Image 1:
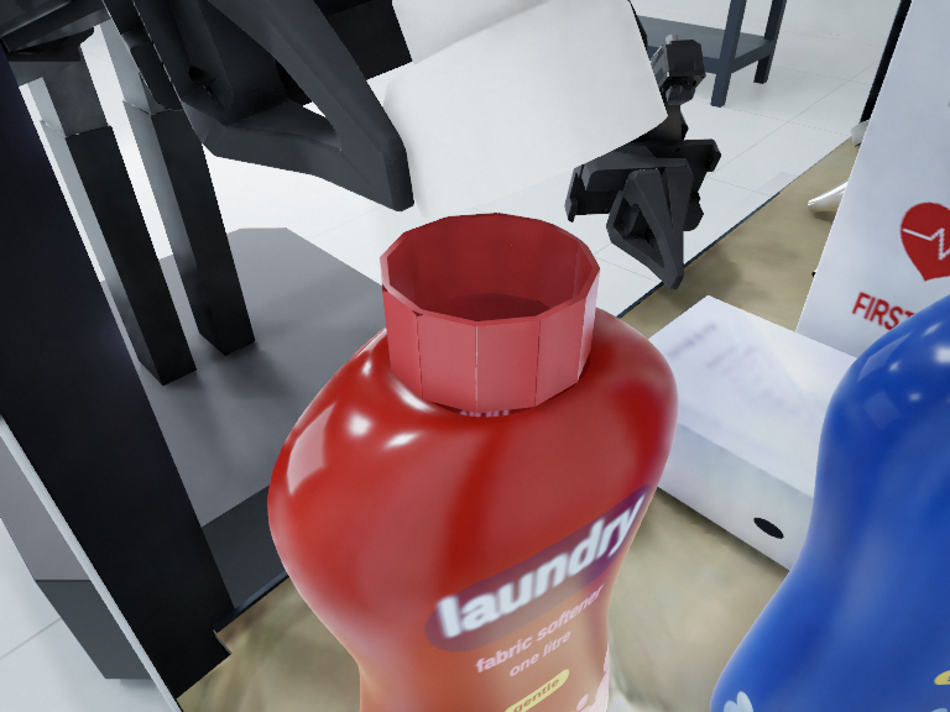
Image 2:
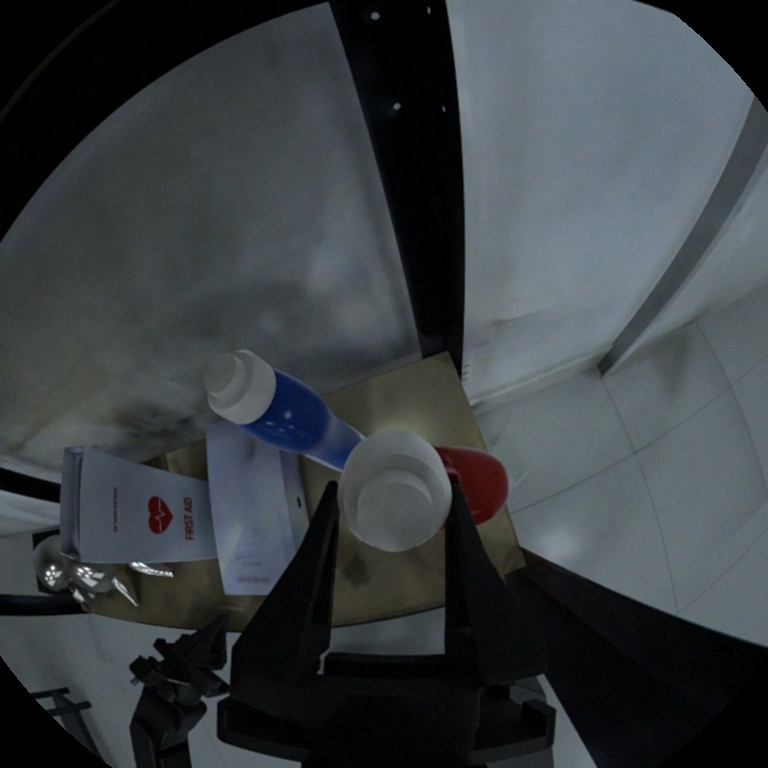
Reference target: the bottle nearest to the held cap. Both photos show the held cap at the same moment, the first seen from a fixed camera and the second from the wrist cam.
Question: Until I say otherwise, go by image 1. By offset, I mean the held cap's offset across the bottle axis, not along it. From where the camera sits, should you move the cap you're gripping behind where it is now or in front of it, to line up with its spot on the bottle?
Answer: In front
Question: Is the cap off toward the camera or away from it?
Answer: away
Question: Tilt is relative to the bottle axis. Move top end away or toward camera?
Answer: toward
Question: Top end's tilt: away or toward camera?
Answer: away
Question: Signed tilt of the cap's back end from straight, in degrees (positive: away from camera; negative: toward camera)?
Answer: +18°
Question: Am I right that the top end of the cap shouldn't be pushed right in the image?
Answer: No
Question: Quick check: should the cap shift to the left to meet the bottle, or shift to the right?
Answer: It should shift to the left.
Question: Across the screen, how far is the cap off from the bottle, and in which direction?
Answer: 8.8 mm to the right
